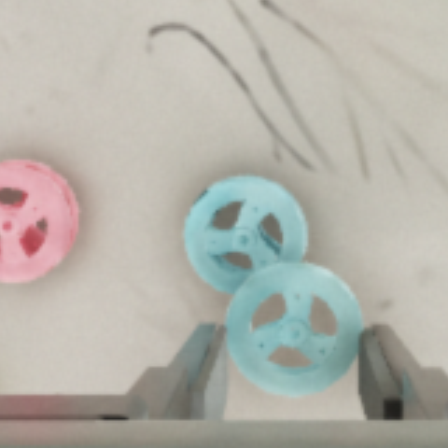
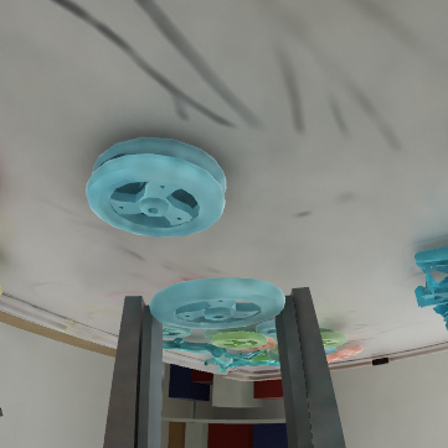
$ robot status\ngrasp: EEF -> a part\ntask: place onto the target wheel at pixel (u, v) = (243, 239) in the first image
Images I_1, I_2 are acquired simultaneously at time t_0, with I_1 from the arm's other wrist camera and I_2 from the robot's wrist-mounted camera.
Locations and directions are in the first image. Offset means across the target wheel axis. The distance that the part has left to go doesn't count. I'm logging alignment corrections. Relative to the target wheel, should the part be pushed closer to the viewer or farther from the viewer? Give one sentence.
It should be pushed closer to the viewer.
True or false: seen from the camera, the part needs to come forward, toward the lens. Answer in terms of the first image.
True
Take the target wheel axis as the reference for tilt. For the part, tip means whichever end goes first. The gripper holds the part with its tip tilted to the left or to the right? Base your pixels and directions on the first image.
The tip is tilted to the left.
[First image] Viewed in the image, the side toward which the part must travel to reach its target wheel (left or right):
Left
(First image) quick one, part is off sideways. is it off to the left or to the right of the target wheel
to the right
